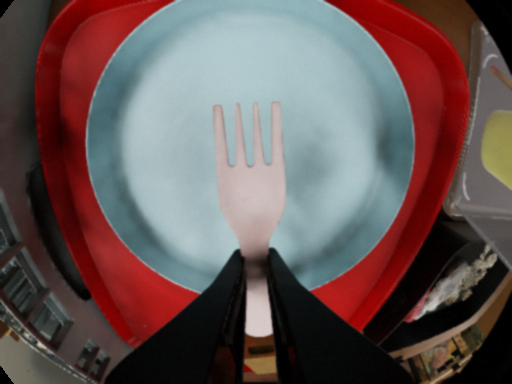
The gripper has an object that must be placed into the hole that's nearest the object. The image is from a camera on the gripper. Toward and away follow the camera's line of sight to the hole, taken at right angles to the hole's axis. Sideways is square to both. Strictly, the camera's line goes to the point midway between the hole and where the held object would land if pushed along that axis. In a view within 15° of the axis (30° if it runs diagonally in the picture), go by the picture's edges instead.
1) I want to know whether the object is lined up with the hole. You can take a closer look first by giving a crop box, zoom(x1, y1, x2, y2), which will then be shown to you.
zoom(200, 260, 320, 380)
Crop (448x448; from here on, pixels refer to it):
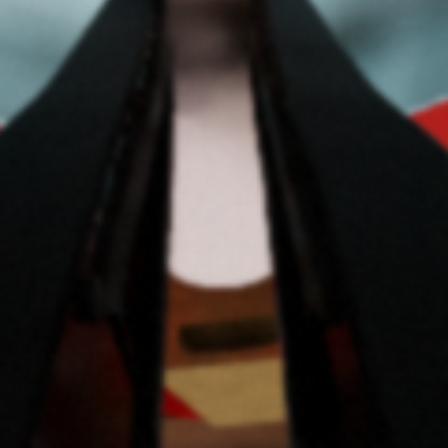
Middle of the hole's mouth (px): [231, 335]
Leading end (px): [224, 281]
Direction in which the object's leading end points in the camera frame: [0.04, 0.87, 0.49]
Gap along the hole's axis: 23 mm
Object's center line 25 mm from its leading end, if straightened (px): [187, 227]
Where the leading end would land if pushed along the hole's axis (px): [253, 320]
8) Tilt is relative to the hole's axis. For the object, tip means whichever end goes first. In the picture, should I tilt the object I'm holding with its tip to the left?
No
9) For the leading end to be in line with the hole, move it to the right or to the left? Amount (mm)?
6 mm left
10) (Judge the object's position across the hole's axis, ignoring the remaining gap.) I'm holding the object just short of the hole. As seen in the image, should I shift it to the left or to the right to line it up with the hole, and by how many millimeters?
To the left, 6 mm
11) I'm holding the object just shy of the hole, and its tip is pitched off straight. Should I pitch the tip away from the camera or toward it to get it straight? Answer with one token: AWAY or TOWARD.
TOWARD
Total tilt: 15°
